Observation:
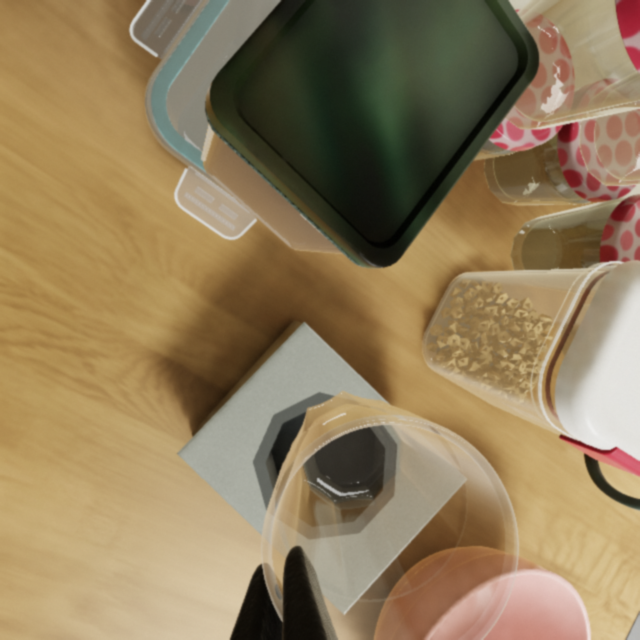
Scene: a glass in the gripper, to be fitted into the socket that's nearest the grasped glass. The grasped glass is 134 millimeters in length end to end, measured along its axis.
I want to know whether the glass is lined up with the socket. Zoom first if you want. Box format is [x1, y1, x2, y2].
[160, 290, 460, 590]
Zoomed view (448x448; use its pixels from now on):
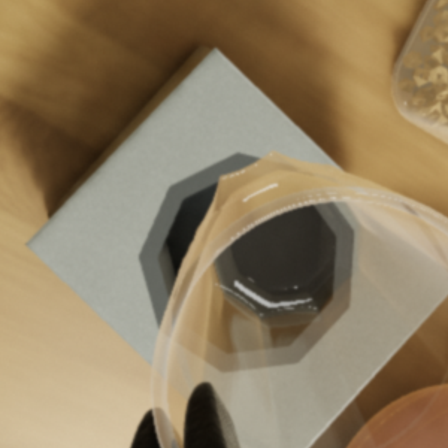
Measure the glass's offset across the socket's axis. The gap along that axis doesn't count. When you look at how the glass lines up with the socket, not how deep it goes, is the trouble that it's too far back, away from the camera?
No
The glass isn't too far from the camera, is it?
No, it isn't.
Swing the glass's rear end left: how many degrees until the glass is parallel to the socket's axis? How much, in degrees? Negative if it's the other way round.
0.0
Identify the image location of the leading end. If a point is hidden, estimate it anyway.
(281, 234)
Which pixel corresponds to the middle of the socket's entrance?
(249, 262)
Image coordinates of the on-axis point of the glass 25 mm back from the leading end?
(288, 250)
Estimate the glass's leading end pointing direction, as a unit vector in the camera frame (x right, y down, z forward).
[-0.04, 0.04, 1.00]
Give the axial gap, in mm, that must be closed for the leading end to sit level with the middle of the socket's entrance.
2.0 mm
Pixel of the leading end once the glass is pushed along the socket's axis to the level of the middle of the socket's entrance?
(280, 233)
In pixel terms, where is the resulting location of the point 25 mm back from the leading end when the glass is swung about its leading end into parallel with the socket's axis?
(288, 250)
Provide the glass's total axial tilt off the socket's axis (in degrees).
0.0
